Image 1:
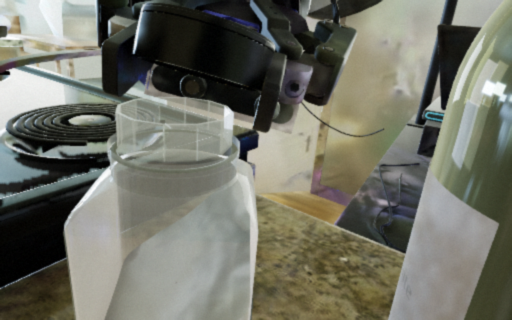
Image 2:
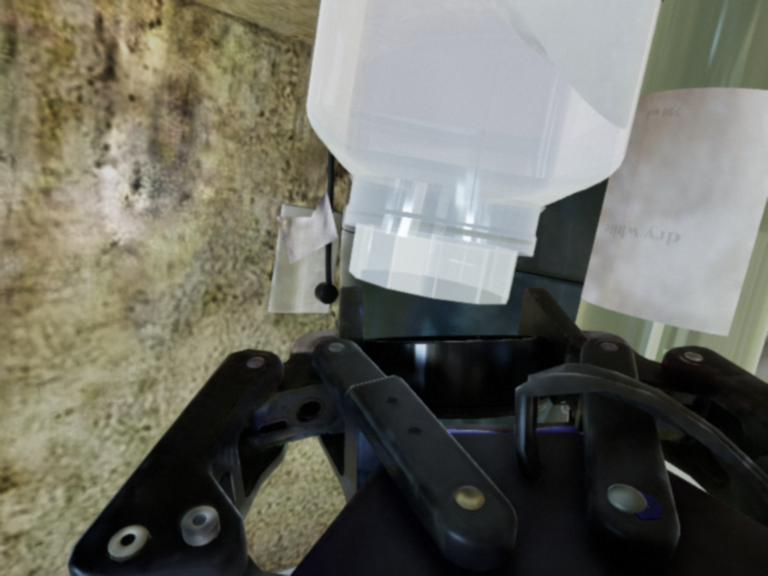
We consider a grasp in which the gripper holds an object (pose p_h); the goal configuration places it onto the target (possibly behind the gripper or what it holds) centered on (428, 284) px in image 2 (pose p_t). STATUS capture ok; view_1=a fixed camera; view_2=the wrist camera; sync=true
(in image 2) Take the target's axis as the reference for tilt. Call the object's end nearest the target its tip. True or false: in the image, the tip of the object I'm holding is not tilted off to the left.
False

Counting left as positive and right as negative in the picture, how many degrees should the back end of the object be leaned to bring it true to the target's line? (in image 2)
12°

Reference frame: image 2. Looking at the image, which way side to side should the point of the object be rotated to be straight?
Right

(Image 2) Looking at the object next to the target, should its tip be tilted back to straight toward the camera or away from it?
Its tip should be tilted back toward the camera.

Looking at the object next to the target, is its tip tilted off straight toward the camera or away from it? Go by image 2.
Its tip is tilted off away from the camera.

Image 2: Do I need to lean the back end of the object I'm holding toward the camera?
No.

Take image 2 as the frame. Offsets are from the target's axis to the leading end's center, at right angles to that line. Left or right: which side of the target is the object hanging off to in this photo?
right

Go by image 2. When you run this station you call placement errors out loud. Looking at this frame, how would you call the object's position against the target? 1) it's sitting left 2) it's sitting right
2

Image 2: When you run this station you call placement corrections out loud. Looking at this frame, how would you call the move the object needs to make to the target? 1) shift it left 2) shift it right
1
